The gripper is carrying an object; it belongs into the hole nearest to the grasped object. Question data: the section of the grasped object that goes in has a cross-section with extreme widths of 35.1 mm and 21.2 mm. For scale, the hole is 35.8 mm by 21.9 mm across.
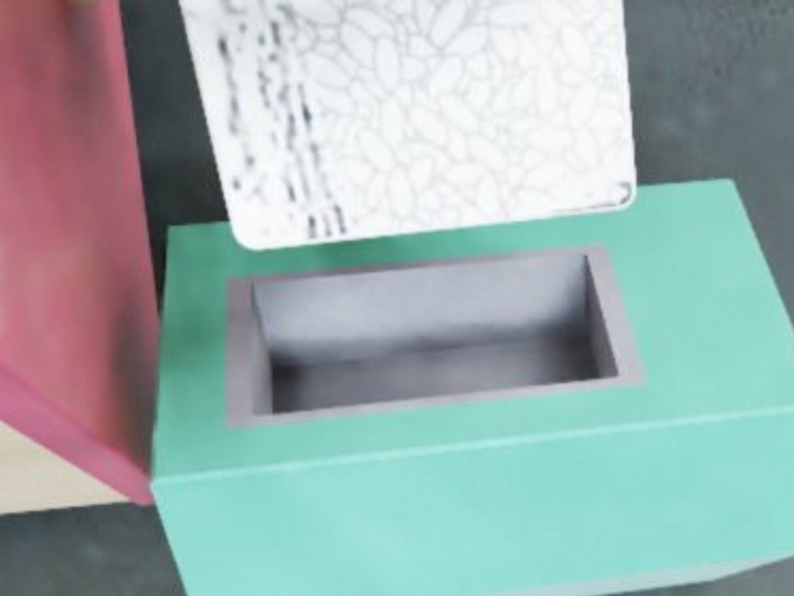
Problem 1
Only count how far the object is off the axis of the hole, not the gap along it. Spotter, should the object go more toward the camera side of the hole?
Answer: No
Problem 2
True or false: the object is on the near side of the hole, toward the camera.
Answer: True
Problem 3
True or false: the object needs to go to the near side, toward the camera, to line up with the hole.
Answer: False
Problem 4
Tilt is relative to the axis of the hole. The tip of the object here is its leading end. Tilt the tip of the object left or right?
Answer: Left
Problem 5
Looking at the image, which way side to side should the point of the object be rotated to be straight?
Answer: Left
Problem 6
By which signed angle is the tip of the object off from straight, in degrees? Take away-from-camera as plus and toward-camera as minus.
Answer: -21°
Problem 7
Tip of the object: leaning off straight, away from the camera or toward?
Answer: Toward
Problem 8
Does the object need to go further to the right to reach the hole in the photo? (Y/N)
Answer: N
